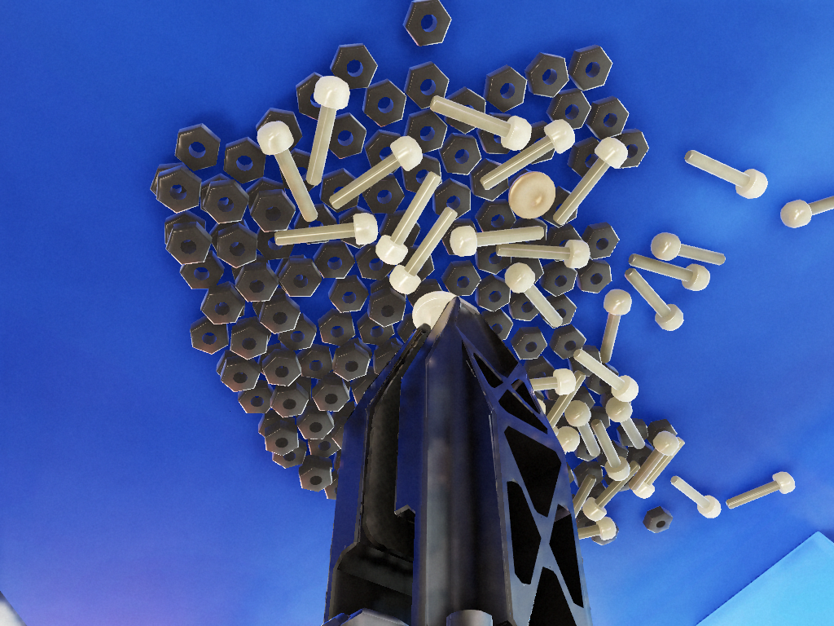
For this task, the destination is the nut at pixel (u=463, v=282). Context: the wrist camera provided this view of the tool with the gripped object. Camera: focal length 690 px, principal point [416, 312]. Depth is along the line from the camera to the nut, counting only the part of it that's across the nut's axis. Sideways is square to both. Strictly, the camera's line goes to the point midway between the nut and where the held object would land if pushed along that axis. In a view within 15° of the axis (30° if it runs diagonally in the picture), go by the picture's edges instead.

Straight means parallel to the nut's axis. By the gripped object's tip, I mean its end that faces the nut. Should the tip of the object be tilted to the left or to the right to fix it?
The tip should be tilted to the left.
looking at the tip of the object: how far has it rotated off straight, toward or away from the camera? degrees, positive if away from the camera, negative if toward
-4°
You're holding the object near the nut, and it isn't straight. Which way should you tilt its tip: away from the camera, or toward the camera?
away
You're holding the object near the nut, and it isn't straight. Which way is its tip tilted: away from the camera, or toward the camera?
toward
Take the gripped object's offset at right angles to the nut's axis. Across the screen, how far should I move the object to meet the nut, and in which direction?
7.4 mm to the right
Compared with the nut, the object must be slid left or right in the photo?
Right
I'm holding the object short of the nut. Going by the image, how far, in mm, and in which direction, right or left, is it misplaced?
7.4 mm, left
